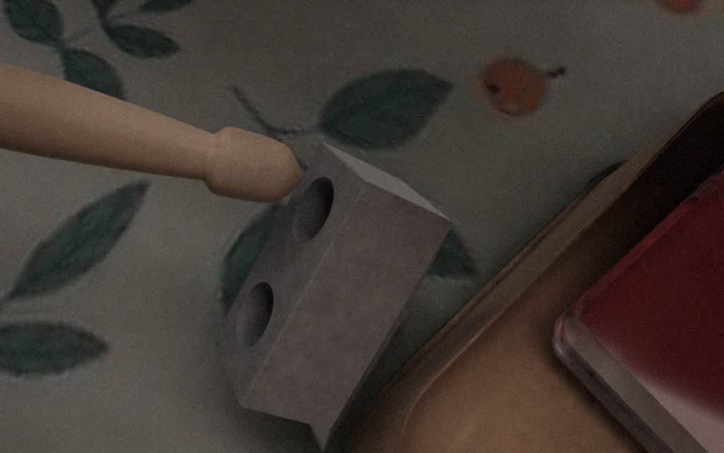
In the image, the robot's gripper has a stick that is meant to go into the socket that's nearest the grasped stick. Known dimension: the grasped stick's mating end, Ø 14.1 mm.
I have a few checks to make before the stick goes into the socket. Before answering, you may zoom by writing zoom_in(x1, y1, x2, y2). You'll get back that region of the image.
zoom_in(50, 20, 410, 380)
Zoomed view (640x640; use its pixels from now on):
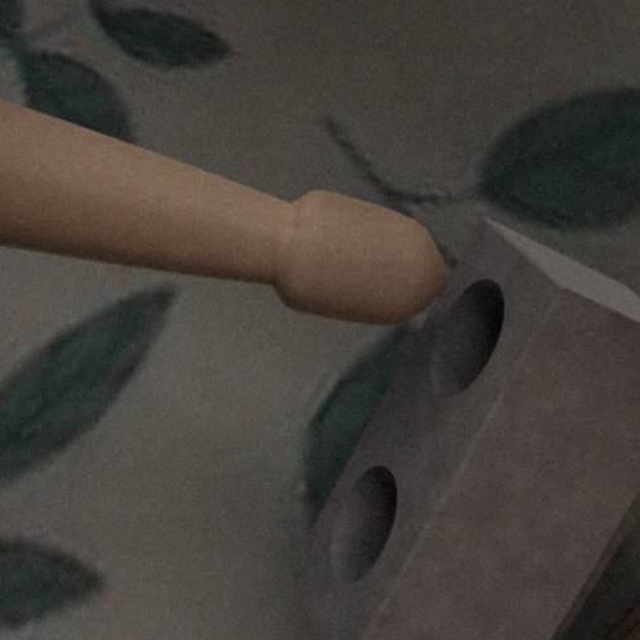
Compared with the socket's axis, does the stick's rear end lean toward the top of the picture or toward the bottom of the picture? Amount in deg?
9.6 degrees down
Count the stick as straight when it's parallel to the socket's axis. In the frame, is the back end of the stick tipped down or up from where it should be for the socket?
down
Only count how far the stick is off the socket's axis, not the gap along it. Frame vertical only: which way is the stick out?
Toward the top
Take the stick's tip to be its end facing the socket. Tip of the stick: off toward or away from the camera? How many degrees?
Toward, 13.4°
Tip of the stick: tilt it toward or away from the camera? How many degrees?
Away, 13.4°
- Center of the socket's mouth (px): (466, 337)
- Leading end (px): (444, 283)
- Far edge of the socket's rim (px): (440, 325)
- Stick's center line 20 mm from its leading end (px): (273, 240)
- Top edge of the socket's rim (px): (492, 278)
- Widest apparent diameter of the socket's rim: 126 px
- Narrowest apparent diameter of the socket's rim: 58 px
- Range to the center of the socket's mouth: 16.4 cm
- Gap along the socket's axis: 6 mm
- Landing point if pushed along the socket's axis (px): (484, 301)
